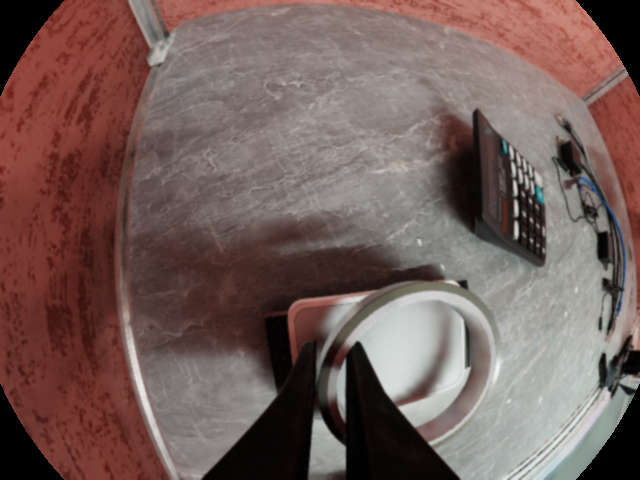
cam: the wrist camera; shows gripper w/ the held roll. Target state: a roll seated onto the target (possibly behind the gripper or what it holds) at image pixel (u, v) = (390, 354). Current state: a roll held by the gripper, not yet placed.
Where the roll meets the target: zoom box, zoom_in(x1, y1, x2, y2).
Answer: zoom_in(170, 140, 510, 480)
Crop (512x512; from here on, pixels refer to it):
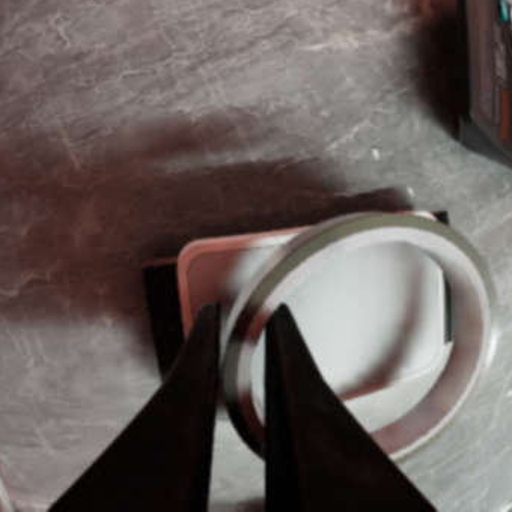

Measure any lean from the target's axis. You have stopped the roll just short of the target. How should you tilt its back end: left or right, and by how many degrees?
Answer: Right, 6°

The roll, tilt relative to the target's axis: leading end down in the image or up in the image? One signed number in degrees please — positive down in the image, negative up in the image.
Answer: -2

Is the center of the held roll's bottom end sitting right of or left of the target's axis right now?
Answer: Right

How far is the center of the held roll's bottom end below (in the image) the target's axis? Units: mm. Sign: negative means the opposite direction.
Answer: 6.1
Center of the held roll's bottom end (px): (361, 347)
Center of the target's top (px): (332, 323)
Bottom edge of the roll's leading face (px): (348, 452)
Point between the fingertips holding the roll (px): (246, 321)
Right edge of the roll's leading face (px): (470, 326)
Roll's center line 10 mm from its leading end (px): (372, 358)
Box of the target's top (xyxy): [173, 206, 444, 430]
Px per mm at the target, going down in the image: 2.6
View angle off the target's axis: 28°
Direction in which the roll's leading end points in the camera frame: [0.00, 0.15, 0.99]
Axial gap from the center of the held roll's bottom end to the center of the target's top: 12.5 mm
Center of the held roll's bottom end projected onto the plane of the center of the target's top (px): (346, 337)
